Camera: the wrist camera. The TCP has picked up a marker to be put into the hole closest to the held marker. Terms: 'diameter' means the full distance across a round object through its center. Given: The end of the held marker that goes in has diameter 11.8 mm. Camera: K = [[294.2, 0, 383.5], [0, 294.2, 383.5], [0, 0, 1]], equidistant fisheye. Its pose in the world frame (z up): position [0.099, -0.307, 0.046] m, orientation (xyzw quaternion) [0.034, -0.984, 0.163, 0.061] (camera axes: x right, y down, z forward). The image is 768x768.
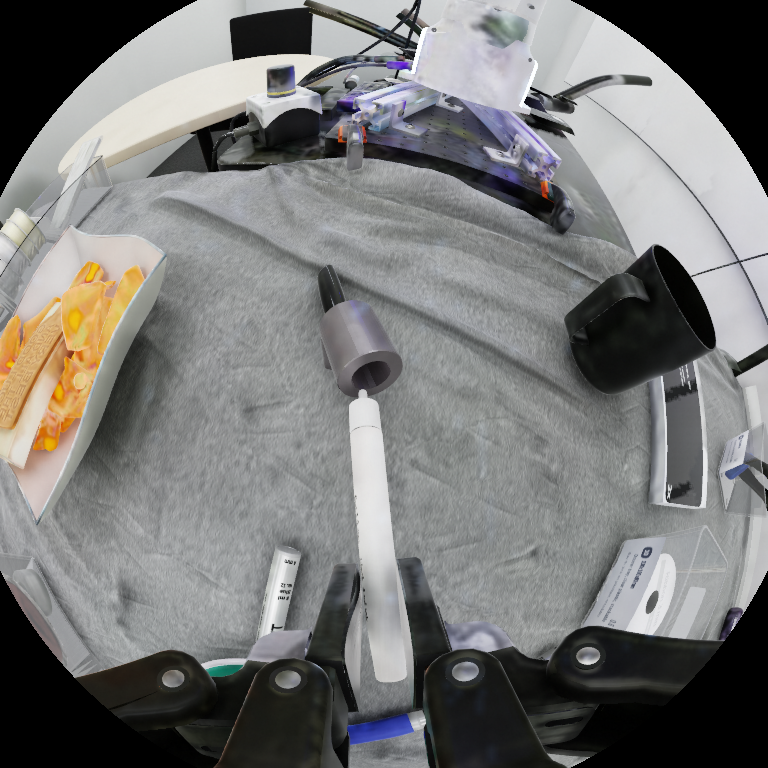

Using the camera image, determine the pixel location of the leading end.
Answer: (362, 390)

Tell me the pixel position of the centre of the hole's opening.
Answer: (371, 375)

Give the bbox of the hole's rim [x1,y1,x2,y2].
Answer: [351, 361, 390, 389]

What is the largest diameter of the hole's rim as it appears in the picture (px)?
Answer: 42 px

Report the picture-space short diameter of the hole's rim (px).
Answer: 25 px

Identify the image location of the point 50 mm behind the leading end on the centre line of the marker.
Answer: (372, 507)

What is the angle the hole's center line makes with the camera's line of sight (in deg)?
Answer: 54°

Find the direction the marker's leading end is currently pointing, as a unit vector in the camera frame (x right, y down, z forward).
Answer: [-0.10, -0.76, 0.65]

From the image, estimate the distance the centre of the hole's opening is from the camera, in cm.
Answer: 12.0 cm

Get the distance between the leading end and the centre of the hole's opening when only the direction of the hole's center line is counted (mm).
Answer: 2 mm

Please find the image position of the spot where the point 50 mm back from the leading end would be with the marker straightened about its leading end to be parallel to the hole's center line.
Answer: (410, 501)

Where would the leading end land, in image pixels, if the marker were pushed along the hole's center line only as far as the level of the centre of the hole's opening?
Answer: (361, 387)

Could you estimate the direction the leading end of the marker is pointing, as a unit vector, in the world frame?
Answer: [0.10, -0.92, -0.38]

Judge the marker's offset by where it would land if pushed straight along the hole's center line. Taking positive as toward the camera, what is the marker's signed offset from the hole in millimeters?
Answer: -5 mm

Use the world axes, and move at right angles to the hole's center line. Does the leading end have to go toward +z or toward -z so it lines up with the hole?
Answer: +z

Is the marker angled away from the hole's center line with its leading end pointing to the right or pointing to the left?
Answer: right

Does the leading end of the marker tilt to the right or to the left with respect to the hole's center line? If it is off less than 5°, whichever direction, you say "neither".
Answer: right

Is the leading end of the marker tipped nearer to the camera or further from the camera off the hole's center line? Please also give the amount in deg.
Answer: further, 7°

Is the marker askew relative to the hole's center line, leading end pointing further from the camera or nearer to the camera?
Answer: further
